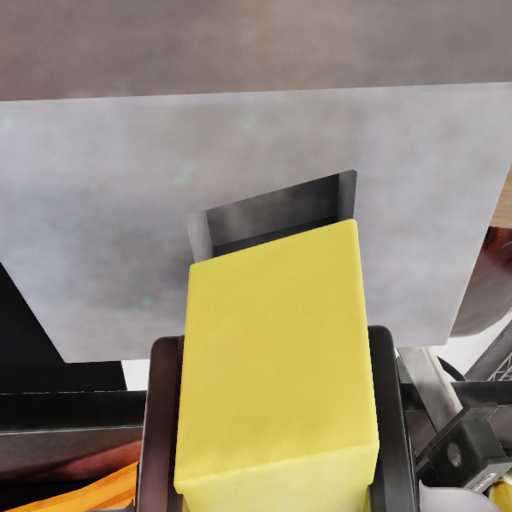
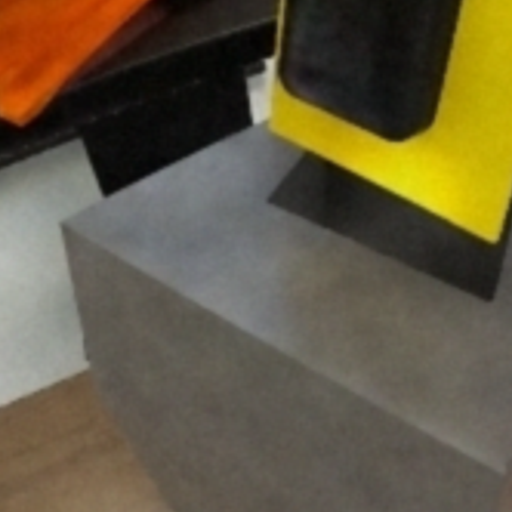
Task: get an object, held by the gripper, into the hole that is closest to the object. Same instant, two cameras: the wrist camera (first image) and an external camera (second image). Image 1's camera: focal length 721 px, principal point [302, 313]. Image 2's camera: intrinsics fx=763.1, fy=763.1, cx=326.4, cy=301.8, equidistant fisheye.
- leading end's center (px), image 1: [274, 313]
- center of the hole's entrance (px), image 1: [272, 263]
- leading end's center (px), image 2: [398, 140]
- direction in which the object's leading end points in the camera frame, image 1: [-0.05, -0.81, 0.58]
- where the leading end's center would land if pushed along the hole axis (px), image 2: [393, 198]
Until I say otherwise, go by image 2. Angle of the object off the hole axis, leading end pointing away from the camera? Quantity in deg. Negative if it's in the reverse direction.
3
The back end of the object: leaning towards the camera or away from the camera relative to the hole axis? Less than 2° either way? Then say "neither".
towards
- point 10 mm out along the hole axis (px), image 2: [401, 143]
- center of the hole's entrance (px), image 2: [396, 199]
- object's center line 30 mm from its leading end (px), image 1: [279, 471]
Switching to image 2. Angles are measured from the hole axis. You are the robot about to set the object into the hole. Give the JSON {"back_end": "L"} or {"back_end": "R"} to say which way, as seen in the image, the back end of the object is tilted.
{"back_end": "R"}
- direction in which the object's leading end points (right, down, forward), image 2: [-0.11, 0.75, 0.66]
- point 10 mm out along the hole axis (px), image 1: [274, 310]
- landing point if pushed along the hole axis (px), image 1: [273, 264]
